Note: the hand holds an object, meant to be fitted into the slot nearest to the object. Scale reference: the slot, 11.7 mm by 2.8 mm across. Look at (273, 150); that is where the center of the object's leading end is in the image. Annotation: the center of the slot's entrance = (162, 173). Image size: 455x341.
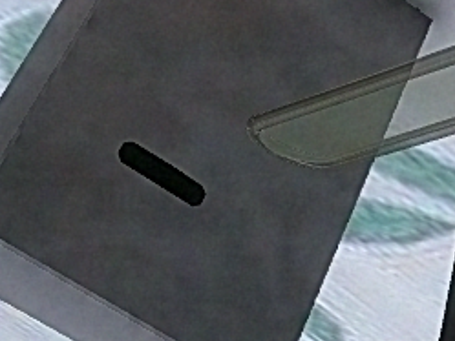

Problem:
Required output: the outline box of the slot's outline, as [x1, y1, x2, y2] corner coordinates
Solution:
[119, 142, 204, 205]
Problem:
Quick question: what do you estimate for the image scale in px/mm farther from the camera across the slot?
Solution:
8.1
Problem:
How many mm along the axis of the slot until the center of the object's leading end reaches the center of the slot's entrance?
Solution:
26 mm
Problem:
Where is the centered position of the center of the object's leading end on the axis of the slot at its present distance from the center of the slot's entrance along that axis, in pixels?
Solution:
(279, 125)
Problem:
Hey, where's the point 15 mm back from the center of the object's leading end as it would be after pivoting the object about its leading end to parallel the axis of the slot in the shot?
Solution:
(353, 119)
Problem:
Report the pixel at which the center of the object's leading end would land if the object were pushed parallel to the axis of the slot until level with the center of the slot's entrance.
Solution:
(156, 195)
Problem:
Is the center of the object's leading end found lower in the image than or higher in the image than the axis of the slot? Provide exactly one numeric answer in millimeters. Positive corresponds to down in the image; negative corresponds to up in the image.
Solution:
+2
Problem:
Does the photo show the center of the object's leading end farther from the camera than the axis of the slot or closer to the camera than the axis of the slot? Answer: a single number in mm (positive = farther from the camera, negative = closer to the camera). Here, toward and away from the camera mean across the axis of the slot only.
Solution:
-2
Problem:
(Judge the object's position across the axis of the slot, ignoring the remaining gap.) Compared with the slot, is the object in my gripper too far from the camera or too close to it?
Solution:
It's too close to the camera.
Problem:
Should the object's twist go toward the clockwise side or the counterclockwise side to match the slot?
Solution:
clockwise
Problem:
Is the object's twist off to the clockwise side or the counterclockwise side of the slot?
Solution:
counterclockwise
